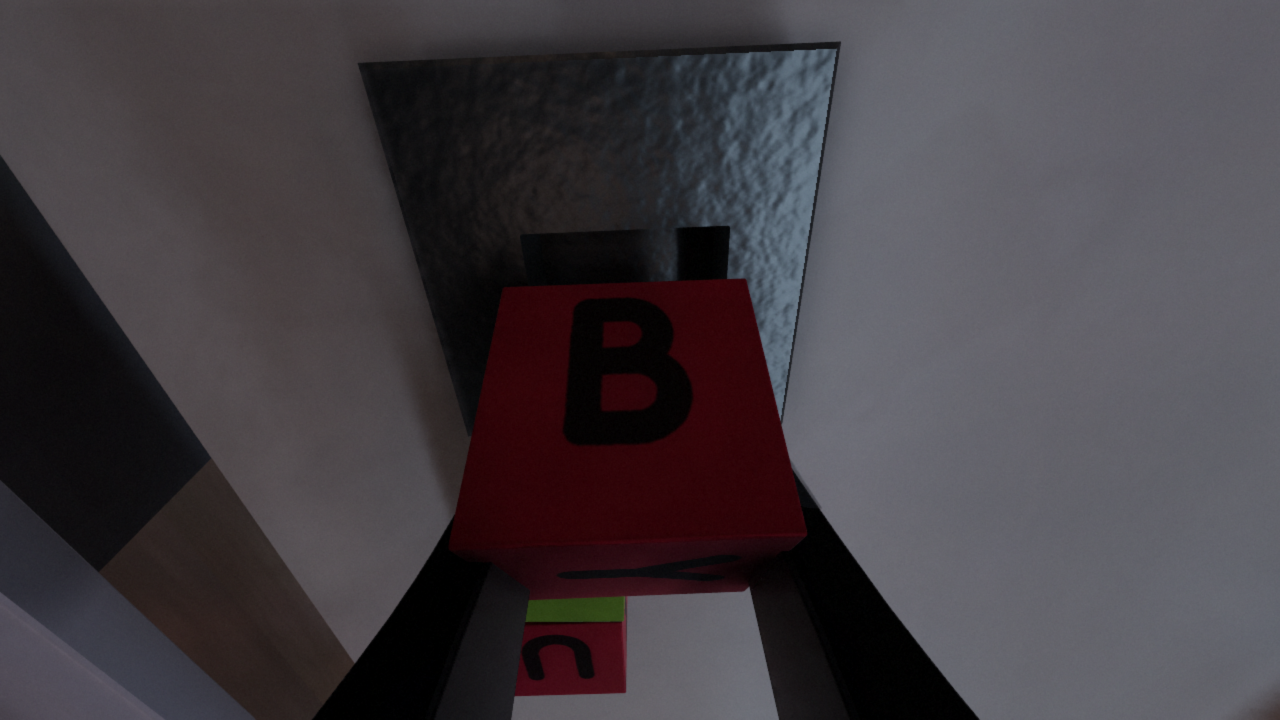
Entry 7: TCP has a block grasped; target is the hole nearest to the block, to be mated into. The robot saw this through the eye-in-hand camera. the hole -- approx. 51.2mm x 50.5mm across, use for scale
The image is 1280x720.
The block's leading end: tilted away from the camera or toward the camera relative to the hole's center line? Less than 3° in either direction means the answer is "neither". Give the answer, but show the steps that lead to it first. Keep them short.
If it were straight, the block would be seen about 29° from end-on
It's seen about 53° from end-on
Its tail end leans 53 - 29 = 24° away from the camera, so its leading end points toward the camera
So: toward
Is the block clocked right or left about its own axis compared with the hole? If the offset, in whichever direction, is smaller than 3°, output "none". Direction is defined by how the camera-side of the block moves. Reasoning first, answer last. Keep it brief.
Across its leading end, its midline runs from (529, 357) to (729, 349)
Matched to the hole, that would run from (529, 357) to (729, 348)
So it's rolled about 0°
So: none
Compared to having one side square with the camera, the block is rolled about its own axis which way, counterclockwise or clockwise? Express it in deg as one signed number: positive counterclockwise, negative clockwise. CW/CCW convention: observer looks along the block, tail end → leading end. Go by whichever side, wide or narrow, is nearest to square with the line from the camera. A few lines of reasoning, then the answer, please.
Across its leading end, its midline runs from (529, 357) to (729, 349)
Square to the camera, that would run from (528, 355) to (728, 350)
So it's rolled about 1° counterclockwise
So: 1
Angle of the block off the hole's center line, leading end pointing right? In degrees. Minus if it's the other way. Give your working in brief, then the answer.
Leading end at (629, 353)
50 mm back along its center line: (634, 569)
If it were straight, that would be at (627, 511)
The difference has a component of 7.6 px right
At about 5.91 px/mm, that's 7.6 / 5.91 = 1.3 mm
Its tail end leans asin(1.3 / 50) = 1° that way, so its leading end points left
So: -1
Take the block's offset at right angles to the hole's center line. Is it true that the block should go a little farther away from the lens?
No
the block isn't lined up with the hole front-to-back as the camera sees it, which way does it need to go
forward, toward the camera
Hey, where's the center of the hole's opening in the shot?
(629, 324)
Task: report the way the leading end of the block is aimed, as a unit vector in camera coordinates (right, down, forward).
[-0.03, -0.81, 0.58]
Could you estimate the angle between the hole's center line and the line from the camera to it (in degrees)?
25°
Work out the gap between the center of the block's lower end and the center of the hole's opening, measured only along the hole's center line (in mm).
11.5 mm
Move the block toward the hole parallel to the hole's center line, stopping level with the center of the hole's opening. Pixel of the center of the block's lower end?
(629, 332)
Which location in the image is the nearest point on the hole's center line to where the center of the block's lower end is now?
(629, 344)
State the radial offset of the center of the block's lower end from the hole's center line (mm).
2.5 mm
